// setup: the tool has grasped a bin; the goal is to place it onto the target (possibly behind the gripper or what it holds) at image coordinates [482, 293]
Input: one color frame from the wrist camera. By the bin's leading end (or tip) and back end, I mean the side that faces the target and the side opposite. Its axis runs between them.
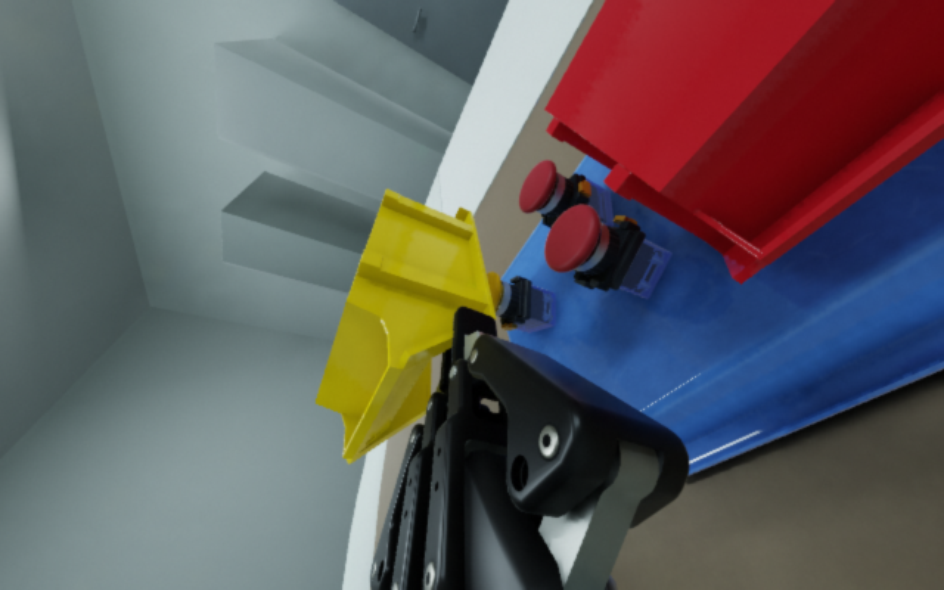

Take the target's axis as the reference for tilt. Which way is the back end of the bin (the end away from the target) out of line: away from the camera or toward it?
Away from the camera
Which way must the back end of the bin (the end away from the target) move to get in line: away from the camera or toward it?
Toward it
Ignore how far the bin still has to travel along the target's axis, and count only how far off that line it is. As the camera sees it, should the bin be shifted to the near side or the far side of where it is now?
the near side
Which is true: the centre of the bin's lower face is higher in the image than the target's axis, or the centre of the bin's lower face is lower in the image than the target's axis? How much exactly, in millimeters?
lower, 15.4 mm
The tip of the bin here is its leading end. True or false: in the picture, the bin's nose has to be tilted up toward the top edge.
True
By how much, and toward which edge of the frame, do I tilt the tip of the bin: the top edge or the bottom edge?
2° toward the top edge
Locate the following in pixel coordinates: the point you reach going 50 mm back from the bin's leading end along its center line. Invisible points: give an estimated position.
(393, 285)
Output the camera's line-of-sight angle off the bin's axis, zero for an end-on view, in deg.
73 degrees
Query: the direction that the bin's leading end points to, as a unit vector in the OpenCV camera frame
[0.89, 0.29, 0.36]
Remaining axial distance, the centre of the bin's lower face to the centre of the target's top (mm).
19.7 mm
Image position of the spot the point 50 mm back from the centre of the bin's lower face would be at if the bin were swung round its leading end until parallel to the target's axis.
(392, 287)
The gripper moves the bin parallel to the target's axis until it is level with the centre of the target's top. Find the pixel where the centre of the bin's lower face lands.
(472, 309)
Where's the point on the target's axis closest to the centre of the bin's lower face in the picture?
(461, 287)
